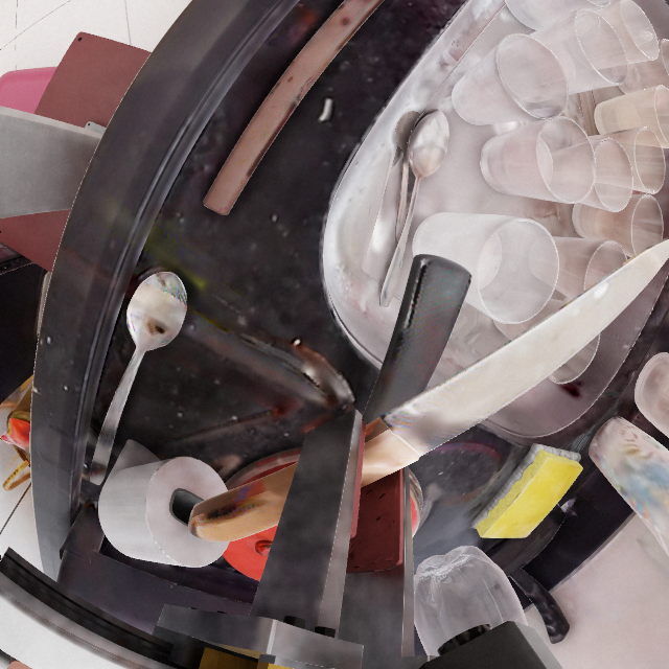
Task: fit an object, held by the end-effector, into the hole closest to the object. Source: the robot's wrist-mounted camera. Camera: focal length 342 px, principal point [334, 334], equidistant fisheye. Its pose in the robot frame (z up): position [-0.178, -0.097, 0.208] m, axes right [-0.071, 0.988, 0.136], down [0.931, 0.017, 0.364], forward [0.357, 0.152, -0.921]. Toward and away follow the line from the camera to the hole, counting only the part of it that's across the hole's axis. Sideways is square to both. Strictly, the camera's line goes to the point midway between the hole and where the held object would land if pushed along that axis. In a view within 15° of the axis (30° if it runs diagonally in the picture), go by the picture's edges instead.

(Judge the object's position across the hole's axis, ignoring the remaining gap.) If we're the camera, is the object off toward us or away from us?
toward us
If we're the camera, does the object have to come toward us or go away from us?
away from us
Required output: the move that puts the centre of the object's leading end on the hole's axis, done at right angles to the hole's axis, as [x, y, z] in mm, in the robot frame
[-3.3, 1.4, -9.2]
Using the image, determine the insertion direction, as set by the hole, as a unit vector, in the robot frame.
[0.53, -0.79, -0.31]
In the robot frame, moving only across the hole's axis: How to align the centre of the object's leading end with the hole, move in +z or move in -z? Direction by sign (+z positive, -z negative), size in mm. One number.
-9.2
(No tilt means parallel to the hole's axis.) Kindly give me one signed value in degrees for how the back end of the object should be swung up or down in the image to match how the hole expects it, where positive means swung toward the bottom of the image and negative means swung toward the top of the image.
+12°
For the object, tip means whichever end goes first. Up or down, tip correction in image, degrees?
Up 12°
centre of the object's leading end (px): [200, 528]
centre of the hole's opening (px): [193, 511]
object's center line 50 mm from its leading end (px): [269, 500]
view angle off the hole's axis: 39 degrees
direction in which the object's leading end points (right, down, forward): [-0.79, 0.55, 0.27]
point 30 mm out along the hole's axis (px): [232, 508]
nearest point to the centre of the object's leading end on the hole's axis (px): [204, 510]
